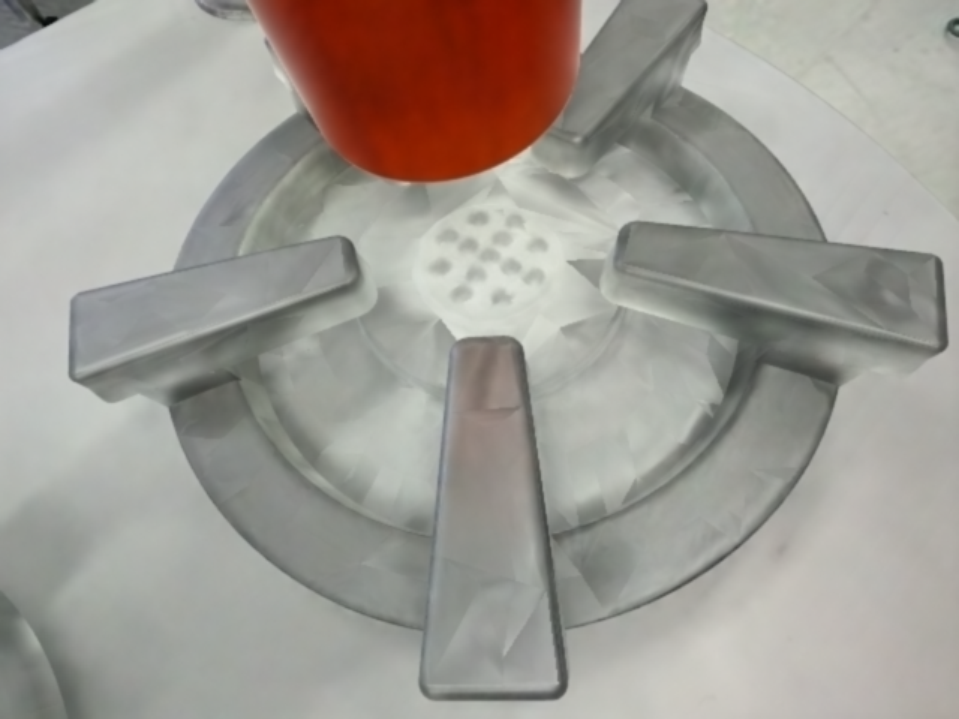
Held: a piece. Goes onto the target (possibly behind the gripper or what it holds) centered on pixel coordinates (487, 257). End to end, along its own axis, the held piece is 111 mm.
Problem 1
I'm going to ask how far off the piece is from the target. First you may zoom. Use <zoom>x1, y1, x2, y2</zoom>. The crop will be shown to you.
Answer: <zoom>230, 0, 770, 540</zoom>
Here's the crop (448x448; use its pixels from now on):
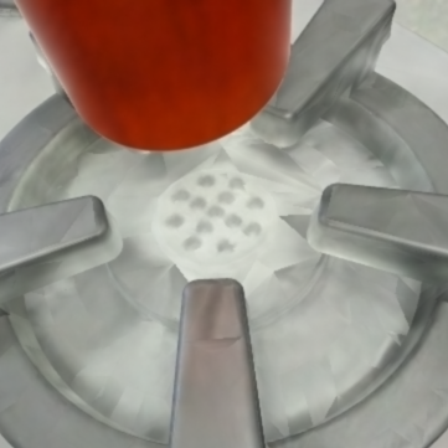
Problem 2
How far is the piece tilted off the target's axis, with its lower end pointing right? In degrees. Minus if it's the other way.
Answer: 4
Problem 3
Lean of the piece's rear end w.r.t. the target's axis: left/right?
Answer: left
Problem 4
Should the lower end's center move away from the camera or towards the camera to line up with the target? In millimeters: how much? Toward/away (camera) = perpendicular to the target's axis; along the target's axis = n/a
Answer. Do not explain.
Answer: towards, 4.2 mm
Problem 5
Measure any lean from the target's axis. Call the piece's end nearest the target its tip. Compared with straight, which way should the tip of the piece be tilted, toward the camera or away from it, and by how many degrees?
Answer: Toward the camera, 5°
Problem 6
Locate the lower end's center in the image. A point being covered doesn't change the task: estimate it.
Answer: (177, 63)
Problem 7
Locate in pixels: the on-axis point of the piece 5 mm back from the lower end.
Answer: (170, 35)
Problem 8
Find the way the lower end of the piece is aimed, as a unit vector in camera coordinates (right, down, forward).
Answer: [0.14, 0.32, 0.94]
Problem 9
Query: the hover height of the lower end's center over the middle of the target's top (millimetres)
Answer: 35.7 mm
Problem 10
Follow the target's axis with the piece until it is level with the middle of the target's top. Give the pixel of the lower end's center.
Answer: (197, 201)
